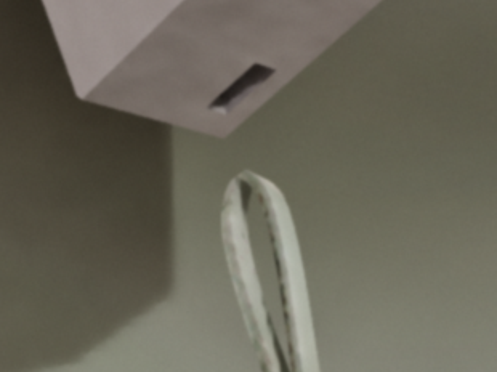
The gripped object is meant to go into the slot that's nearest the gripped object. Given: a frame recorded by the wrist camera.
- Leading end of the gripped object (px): (245, 180)
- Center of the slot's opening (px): (240, 89)
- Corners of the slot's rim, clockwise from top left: (205, 108), (255, 62), (276, 70), (226, 114)
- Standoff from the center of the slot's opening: 16.1 mm
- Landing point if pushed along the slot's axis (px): (201, 73)
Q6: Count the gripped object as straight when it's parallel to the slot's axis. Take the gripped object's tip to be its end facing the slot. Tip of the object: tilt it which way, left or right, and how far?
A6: 7° to the left
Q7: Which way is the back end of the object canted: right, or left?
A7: It's canted left.
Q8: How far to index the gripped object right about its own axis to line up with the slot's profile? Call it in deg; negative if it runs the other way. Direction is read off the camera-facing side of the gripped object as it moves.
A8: -1
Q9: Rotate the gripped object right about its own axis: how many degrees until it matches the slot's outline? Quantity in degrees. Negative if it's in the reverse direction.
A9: -1
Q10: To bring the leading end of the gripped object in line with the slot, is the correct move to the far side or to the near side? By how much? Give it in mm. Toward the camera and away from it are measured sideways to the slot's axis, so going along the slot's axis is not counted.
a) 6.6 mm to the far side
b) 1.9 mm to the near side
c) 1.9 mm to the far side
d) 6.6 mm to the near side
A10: a
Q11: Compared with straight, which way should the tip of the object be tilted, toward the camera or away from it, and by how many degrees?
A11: Toward the camera, 9°
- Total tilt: 11°
